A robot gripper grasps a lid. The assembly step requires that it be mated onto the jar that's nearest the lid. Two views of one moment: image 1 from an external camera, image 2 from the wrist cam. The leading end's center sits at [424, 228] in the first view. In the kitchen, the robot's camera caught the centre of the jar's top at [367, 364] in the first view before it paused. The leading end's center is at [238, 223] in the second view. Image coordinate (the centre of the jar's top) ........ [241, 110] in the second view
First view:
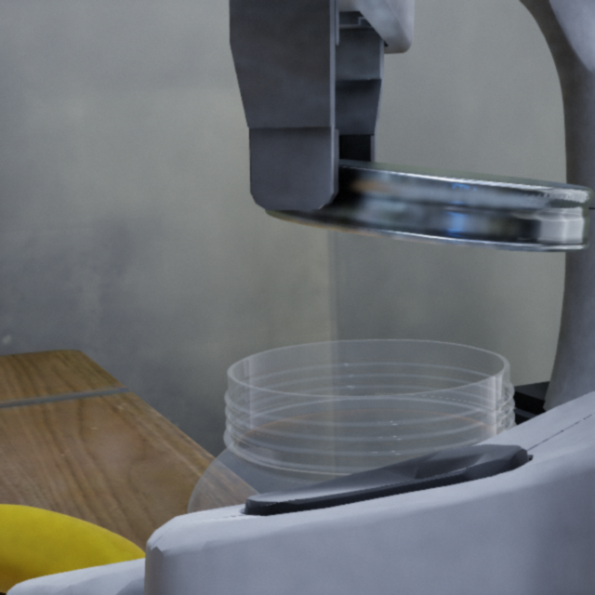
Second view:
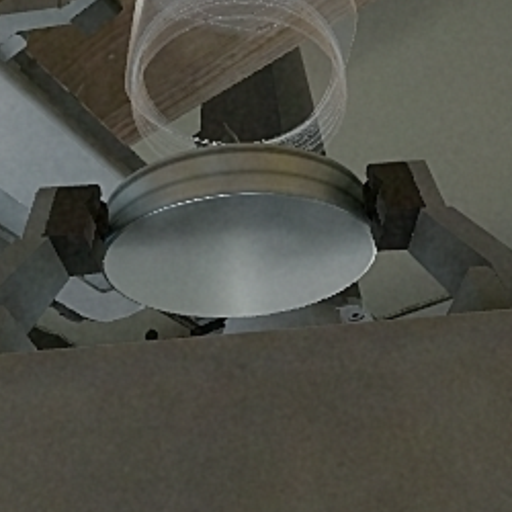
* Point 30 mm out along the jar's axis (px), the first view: [363, 254]
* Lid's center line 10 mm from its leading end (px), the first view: [428, 190]
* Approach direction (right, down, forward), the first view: [0.04, 0.99, 0.14]
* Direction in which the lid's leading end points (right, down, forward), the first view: [-0.10, 0.98, 0.16]
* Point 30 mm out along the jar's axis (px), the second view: [245, 172]
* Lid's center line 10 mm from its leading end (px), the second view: [240, 252]
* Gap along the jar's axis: 36.8 mm
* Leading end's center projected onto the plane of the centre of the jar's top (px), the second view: [234, 144]
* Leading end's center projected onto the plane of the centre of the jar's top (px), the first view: [427, 366]

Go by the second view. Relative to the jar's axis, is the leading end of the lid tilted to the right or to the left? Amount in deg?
0°

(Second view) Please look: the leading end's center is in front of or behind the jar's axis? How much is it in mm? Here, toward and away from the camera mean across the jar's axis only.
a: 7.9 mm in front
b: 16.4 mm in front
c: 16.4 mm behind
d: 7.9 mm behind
c

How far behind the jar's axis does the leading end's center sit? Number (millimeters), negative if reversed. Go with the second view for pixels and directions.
16.4

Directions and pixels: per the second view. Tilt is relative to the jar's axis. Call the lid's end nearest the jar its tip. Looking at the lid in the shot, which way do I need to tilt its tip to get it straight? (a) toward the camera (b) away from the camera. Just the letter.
b

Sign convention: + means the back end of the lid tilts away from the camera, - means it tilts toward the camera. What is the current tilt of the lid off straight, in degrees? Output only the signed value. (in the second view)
+8

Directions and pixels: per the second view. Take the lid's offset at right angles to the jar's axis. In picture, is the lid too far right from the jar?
No
